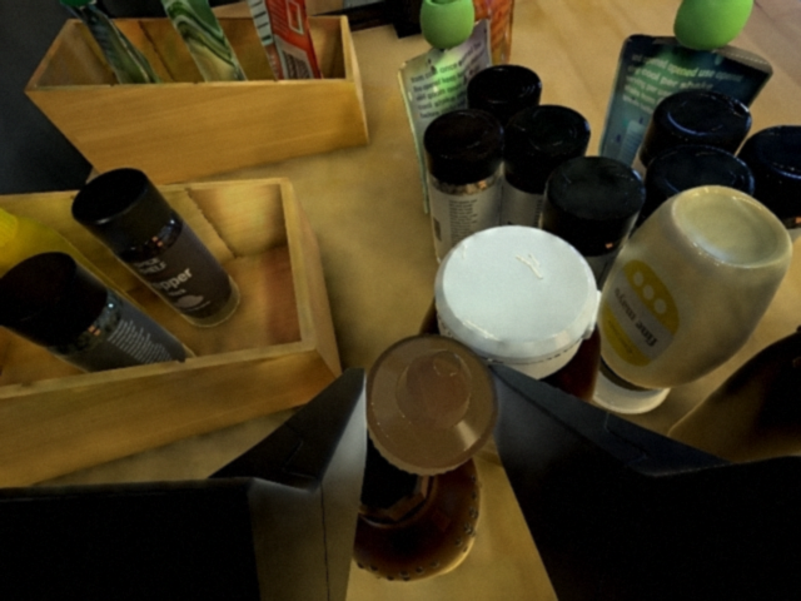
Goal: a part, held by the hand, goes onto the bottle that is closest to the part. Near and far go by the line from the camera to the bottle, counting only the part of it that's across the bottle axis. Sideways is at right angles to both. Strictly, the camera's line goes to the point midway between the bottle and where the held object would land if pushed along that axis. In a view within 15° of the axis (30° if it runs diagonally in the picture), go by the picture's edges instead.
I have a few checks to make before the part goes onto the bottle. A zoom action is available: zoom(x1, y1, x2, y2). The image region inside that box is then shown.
zoom(270, 190, 580, 500)
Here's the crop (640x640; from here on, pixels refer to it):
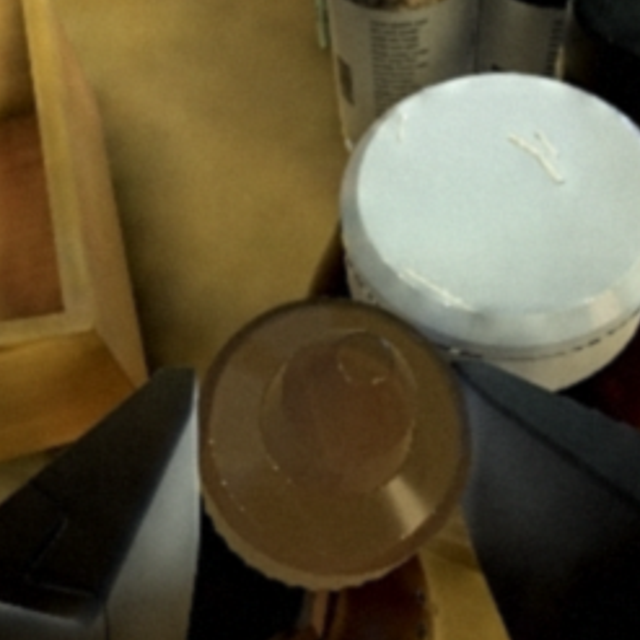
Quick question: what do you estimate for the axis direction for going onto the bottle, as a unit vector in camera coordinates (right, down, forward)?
[0.14, 0.53, 0.84]
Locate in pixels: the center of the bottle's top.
[226, 564]
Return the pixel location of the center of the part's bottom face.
[320, 457]
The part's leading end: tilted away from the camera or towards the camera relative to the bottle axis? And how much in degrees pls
10° away
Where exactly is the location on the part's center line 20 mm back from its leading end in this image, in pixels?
[338, 415]
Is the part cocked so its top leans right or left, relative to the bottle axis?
Right
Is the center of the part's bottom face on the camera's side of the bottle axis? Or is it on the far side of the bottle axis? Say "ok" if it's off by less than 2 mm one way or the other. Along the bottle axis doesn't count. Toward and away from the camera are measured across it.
Far side
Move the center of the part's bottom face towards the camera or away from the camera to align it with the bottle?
Towards
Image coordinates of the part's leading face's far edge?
[263, 350]
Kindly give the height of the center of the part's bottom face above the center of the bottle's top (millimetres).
7.3
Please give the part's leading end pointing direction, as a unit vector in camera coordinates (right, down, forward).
[-0.05, 0.44, 0.90]
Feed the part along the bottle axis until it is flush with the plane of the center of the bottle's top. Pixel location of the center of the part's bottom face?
[325, 475]
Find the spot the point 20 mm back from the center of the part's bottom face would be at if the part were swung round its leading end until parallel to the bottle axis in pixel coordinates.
[301, 396]
